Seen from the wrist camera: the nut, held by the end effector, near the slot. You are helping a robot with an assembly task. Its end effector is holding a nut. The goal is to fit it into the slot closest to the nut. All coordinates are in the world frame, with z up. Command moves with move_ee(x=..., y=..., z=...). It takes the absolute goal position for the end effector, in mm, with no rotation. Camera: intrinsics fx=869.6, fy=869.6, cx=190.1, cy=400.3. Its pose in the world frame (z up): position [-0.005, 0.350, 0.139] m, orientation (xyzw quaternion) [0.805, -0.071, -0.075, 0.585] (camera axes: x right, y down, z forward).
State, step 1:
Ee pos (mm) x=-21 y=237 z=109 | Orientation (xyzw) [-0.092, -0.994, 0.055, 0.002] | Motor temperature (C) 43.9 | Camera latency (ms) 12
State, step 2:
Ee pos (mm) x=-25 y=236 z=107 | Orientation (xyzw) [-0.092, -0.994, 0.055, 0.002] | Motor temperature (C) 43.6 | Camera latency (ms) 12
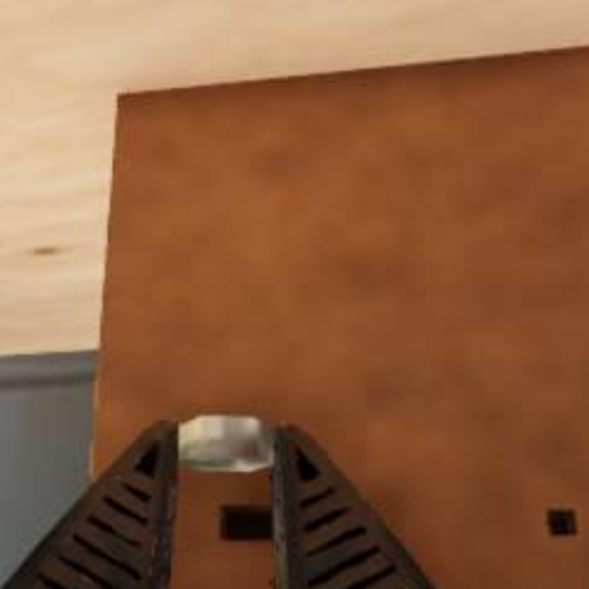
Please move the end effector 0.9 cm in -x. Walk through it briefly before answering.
Now at x=-25 y=236 z=107
Move by x=-9 y=0 z=0
x: -25 - 9 = -34
y: 236 + 0 = 236
z: 107 + 0 = 107
Answer: move_ee(x=-34, y=236, z=107)
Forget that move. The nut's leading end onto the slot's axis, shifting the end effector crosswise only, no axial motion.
move_ee(x=-25, y=236, z=111)
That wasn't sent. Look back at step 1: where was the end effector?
x=-21 y=237 z=109
